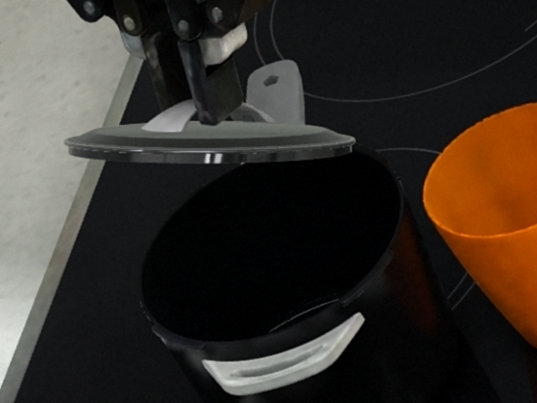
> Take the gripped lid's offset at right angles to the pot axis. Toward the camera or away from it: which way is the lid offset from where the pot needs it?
Toward
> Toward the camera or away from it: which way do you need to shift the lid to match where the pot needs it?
Away
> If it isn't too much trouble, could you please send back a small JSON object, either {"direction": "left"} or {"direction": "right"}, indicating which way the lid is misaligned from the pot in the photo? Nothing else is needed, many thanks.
{"direction": "left"}
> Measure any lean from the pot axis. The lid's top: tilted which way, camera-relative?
Away from the camera.
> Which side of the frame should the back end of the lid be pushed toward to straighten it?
Left
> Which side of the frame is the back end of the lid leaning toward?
Right
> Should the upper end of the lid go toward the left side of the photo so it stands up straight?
Yes
